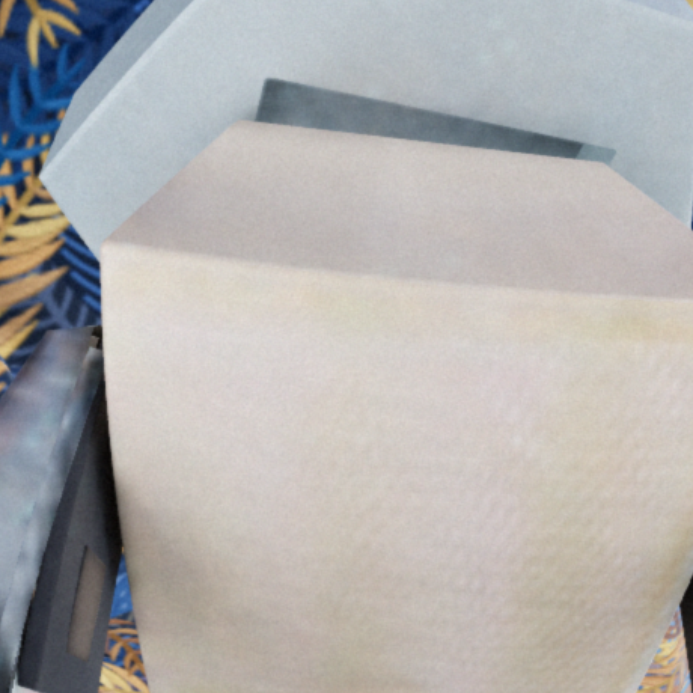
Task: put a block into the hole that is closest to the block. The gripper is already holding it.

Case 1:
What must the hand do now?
Tilt the block's tail end 28.9° further from the camera, pivoting on its leading end. Roll it 8.8° clockwise, as seen from its tail end. Shift the block 1 mm to the right and 1 mm further from the camera. Then guide it straight in.

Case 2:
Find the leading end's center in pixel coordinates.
[401, 316]

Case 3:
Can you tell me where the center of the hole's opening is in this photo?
[398, 243]

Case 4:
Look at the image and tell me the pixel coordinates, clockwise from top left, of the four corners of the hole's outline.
[265, 76], [618, 150], [486, 349], [214, 317]

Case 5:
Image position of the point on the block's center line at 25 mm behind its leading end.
[407, 393]

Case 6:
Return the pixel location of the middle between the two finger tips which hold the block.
[422, 364]

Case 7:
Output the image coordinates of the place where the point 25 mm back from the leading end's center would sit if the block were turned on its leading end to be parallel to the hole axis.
[416, 450]

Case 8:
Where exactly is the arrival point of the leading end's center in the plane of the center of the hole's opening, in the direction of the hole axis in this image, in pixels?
[393, 240]
